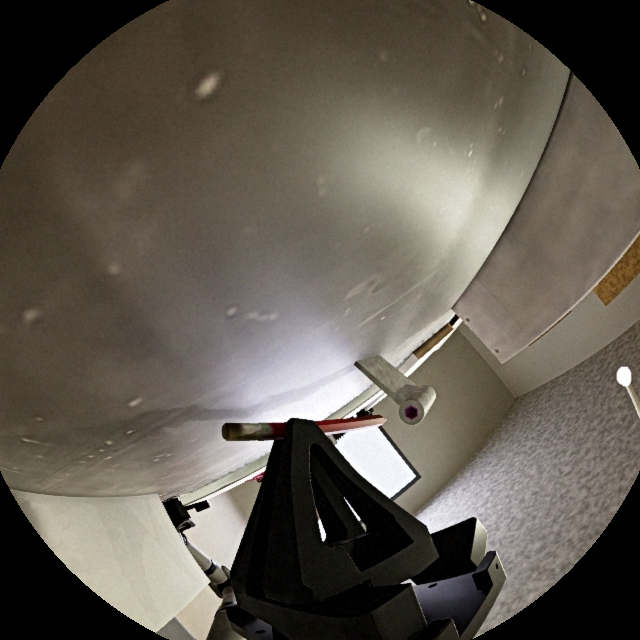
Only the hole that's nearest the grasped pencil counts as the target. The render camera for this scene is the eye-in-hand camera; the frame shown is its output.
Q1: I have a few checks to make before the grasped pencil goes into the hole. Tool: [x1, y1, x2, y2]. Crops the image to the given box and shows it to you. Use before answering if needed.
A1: [350, 380, 450, 480]
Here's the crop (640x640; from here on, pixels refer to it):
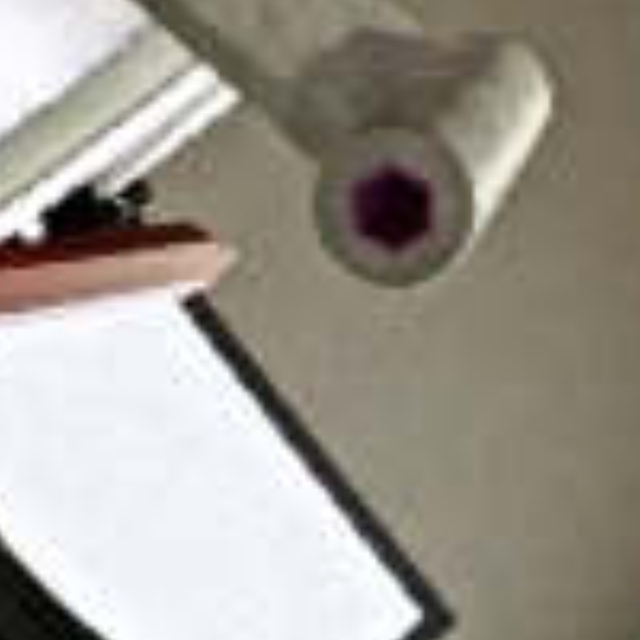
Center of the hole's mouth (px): (392, 209)
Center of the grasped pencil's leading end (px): (235, 249)
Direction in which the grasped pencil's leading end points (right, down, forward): [0.72, 0.23, 0.65]
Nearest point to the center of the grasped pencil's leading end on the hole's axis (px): (345, 264)
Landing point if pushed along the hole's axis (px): (291, 197)
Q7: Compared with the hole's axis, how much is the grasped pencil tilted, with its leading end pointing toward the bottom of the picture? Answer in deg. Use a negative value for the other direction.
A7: 12
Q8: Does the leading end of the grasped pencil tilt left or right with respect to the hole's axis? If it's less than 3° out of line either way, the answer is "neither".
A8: Right
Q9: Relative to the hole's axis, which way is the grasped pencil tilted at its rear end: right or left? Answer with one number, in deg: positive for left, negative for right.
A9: 11
